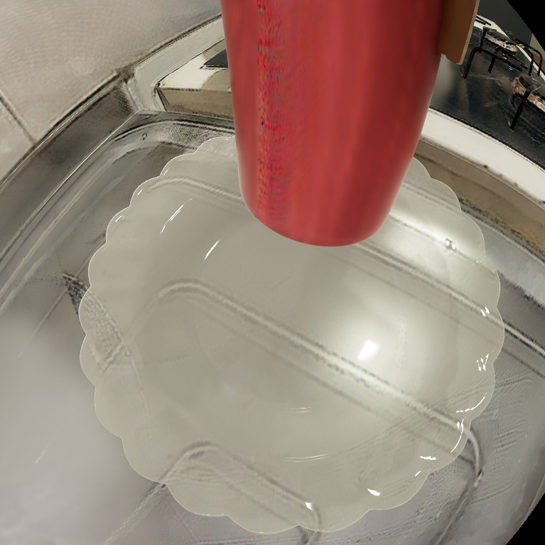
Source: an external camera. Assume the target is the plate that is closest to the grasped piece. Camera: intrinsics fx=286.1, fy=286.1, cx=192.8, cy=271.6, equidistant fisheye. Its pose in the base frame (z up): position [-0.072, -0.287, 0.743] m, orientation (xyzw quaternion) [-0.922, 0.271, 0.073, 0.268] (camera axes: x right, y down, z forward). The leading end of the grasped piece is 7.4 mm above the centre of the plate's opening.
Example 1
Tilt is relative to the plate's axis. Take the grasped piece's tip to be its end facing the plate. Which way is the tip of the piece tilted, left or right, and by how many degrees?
Left, 5 degrees
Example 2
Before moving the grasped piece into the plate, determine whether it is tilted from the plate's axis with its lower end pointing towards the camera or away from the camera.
Towards
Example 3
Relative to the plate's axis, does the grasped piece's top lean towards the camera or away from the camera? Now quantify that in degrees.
9° away
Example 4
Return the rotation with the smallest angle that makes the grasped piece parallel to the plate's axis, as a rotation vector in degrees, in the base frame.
[3, -10, 0]
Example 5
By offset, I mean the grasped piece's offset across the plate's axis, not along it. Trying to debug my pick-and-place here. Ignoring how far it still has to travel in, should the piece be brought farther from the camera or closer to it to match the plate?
Closer
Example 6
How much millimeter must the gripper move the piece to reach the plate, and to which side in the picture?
4.8 mm to the left
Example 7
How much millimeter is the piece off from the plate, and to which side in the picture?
4.8 mm to the right
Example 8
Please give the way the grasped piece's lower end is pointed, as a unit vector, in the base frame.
[-0.18, -0.05, -0.98]
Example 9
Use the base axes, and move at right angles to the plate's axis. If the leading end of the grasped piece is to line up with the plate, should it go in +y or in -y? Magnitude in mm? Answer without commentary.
25.3 mm -y
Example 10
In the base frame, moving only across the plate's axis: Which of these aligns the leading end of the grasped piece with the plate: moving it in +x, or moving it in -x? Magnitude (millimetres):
32.1 mm -x
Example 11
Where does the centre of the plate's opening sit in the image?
(297, 270)
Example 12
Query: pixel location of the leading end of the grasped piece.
(314, 191)
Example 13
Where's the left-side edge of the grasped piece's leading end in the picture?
(241, 180)
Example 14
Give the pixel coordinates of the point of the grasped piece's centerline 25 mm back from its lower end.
(321, 146)
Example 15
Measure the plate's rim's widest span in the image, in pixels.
401
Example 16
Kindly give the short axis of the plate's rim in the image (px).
383
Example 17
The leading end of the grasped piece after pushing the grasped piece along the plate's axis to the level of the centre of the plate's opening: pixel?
(313, 200)
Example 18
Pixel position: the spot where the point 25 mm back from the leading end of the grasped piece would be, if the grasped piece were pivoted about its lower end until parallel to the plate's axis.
(316, 151)
